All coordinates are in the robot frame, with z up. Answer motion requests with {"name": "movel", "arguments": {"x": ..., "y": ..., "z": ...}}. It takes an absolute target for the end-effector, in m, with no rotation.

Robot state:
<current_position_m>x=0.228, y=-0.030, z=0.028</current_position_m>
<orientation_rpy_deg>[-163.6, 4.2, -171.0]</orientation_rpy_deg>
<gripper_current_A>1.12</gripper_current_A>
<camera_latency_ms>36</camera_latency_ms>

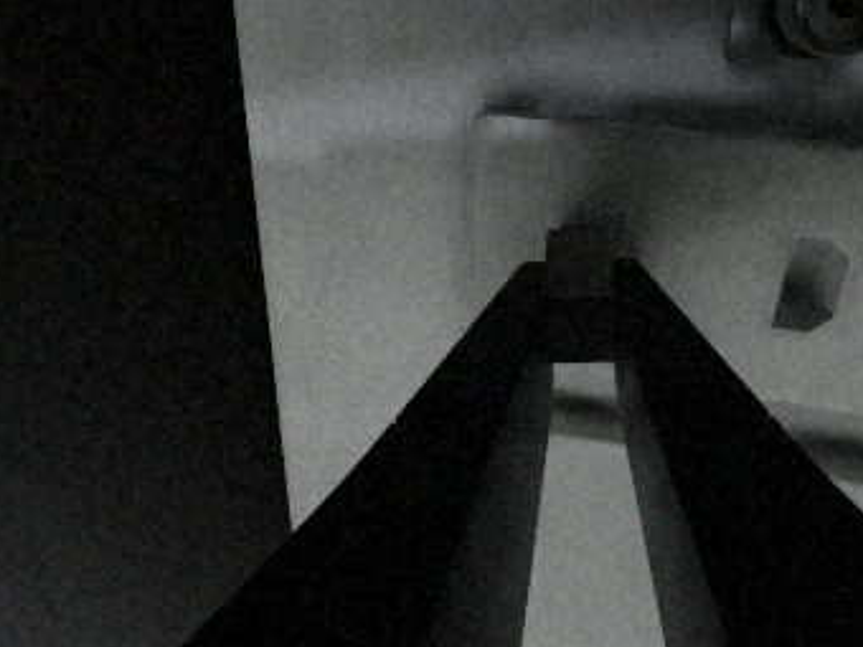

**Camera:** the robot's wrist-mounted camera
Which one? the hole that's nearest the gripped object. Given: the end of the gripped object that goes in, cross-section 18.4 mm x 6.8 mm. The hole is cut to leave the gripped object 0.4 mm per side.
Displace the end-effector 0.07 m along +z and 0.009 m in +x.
{"name": "movel", "arguments": {"x": 0.237, "y": -0.030, "z": 0.098}}
